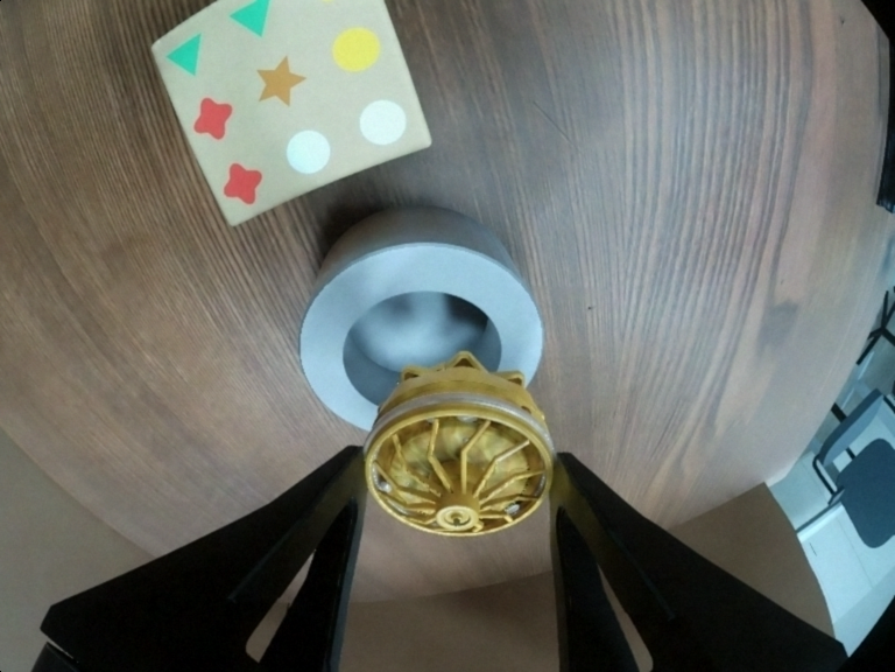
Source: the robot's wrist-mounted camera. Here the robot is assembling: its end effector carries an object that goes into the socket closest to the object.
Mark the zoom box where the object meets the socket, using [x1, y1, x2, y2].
[260, 160, 680, 580]
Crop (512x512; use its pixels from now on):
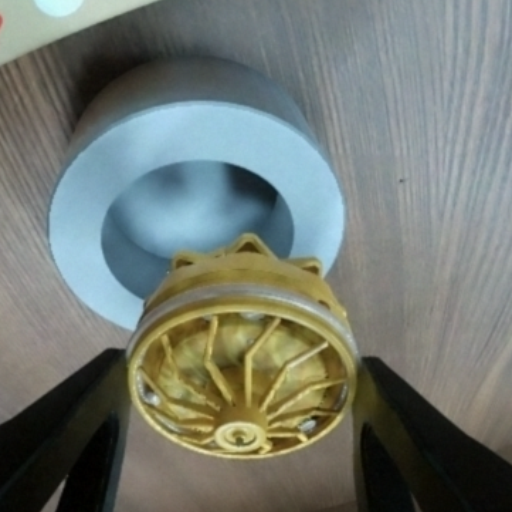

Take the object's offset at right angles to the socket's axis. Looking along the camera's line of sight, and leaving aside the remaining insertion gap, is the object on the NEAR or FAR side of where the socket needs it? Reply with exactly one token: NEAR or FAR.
FAR

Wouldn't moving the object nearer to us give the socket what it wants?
Yes

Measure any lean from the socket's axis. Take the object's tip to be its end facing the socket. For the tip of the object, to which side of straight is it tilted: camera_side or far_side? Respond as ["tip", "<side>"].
["tip", "far_side"]

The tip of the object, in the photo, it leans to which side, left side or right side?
right

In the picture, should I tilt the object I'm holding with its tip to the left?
Yes
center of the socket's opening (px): (198, 245)
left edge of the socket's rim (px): (103, 258)
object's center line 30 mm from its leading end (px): (240, 414)
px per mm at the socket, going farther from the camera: 2.9
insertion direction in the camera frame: [-0.11, -0.59, 0.80]
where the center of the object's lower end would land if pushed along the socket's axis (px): (234, 266)
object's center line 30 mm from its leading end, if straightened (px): (262, 427)
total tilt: 14°
